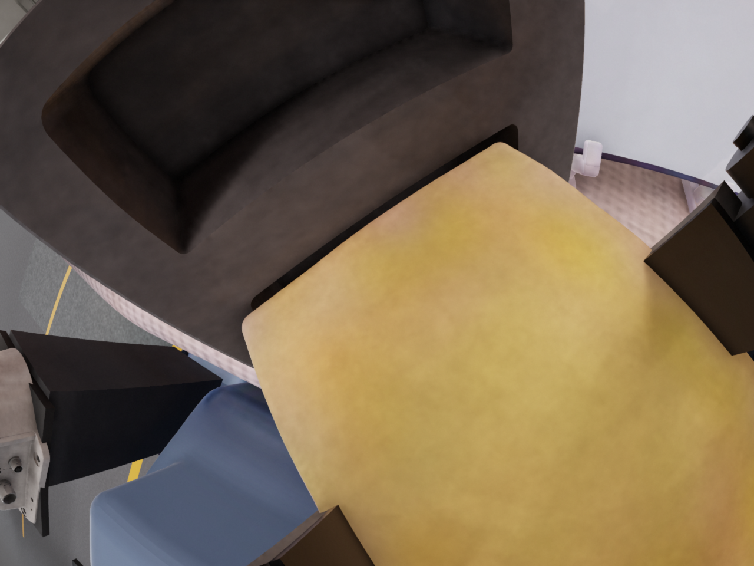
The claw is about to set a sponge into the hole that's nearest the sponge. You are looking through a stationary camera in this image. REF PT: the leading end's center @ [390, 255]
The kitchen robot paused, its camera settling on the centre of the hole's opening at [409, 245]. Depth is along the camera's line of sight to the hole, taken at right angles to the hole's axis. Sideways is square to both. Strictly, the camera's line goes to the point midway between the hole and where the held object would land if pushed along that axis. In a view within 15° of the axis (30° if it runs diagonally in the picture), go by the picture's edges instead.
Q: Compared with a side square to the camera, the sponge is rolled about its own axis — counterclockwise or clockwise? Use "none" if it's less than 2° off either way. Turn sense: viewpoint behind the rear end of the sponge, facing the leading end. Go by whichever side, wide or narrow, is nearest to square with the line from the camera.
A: Clockwise
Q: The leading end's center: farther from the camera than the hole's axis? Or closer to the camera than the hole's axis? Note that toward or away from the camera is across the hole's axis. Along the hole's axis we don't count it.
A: Closer
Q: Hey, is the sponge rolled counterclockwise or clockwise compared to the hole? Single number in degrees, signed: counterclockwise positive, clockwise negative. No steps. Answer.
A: 1
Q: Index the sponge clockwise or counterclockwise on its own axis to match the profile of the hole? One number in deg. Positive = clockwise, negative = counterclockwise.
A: 1
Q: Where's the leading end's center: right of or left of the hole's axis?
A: Left
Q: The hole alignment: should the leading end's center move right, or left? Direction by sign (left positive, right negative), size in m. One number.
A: -0.0050
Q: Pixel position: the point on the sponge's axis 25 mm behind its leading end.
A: [457, 335]
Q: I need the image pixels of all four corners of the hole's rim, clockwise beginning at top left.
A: [242, 305], [518, 119], [516, 209], [315, 355]
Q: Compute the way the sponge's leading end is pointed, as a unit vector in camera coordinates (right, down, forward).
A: [-0.49, -0.66, 0.57]
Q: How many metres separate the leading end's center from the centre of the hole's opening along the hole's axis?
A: 0.0016 m
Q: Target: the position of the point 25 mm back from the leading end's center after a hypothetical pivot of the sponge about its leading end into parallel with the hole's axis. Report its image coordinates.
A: [457, 336]
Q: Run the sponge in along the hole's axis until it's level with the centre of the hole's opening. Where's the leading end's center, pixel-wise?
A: [387, 251]
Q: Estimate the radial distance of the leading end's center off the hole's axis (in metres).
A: 0.0067
